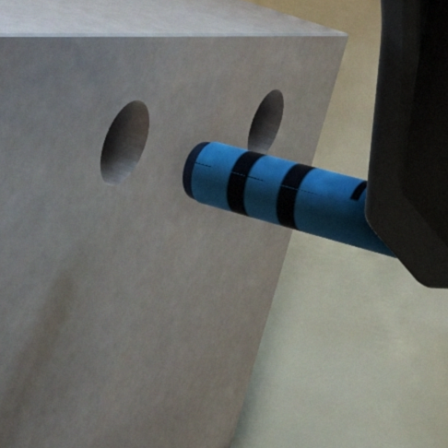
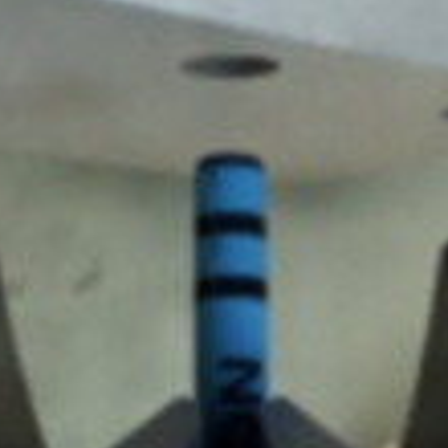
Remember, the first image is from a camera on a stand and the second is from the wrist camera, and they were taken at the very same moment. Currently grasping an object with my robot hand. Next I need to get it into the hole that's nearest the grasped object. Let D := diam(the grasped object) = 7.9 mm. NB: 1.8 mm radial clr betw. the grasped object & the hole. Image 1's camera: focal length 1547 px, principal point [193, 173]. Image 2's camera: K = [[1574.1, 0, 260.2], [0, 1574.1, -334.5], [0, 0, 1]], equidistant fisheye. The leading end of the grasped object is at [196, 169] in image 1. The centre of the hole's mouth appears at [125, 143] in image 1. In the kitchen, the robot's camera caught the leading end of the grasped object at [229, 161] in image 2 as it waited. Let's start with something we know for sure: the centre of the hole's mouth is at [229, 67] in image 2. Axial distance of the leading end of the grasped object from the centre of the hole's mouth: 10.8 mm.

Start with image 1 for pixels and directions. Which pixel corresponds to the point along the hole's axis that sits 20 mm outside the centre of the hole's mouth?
[261, 194]
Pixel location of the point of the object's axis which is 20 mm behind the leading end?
[336, 207]
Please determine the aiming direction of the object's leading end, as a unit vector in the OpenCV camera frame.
[-0.83, -0.22, 0.51]
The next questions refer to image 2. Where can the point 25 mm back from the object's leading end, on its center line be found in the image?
[231, 383]
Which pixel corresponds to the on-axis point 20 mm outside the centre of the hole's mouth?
[231, 243]
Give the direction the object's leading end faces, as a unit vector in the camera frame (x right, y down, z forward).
[-0.01, -0.81, 0.59]
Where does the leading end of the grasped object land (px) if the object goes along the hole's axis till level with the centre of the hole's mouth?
[228, 66]
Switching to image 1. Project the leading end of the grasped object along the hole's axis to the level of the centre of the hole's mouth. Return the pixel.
[124, 142]
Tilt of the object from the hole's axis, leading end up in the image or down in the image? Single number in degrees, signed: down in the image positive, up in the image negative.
5
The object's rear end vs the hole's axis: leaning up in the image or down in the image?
Up
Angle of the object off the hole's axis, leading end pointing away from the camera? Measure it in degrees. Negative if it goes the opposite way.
7
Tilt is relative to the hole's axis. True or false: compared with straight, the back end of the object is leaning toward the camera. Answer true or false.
true
